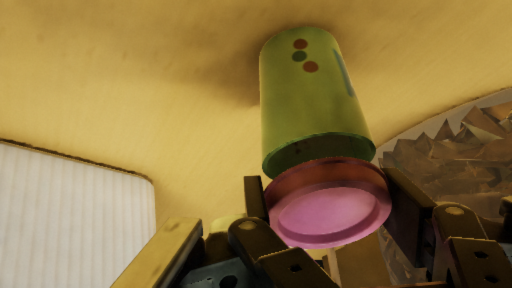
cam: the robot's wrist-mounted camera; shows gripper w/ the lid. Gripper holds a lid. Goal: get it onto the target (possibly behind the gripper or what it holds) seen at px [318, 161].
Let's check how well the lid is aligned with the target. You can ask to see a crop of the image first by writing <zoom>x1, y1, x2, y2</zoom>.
<zoom>220, 78, 430, 288</zoom>
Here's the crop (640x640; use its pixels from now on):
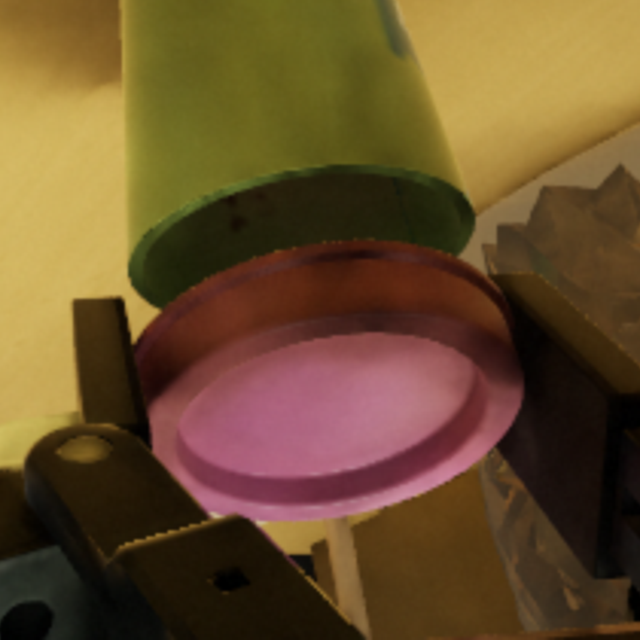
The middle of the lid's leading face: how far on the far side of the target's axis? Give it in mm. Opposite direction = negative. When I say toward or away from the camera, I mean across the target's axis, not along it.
3.1
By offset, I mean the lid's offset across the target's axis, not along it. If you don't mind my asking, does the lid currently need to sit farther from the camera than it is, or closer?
closer
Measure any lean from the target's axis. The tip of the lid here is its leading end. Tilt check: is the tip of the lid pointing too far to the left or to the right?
left
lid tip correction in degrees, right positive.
2
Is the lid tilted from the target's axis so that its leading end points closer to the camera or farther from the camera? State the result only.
Farther
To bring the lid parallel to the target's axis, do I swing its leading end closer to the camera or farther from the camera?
Closer
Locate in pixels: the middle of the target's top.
(300, 255)
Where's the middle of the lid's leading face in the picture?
(316, 365)
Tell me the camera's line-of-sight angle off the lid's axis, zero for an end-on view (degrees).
57
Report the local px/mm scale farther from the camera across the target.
3.4
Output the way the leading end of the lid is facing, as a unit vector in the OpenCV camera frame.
[-0.09, -0.74, 0.67]
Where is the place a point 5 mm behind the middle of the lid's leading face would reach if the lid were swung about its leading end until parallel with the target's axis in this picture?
(323, 402)
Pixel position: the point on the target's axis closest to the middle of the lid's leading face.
(319, 355)
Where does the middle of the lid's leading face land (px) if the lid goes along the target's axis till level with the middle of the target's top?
(297, 266)
